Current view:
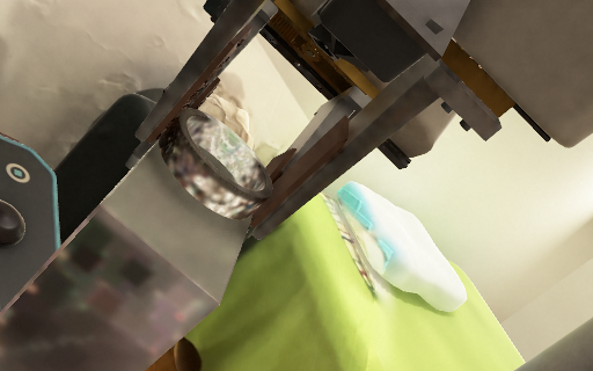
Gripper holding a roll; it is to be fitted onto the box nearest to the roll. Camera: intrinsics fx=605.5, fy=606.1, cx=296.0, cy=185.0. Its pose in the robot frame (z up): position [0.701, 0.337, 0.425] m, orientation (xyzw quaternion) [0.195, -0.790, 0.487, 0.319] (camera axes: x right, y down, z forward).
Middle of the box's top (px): (201, 190)
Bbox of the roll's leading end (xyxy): [157, 130, 252, 220]
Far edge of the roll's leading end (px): (223, 158)
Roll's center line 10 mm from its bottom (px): (224, 156)
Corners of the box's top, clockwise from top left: (185, 110), (265, 183), (223, 306), (99, 201)
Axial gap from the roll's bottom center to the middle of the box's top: 3.6 mm
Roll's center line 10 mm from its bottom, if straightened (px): (224, 156)
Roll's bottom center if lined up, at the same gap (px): (207, 183)
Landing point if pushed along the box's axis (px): (200, 180)

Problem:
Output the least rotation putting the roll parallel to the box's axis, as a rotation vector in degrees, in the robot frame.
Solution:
[-1, -1, 0]

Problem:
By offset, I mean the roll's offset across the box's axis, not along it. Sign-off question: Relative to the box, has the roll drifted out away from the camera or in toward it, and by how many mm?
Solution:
Out away from the camera, 5.8 mm

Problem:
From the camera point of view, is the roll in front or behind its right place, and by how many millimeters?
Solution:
Behind, 5.8 mm

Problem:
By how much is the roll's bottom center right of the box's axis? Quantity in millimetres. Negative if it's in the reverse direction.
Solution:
-2.6

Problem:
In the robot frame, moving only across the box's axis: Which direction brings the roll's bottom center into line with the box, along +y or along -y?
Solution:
+y
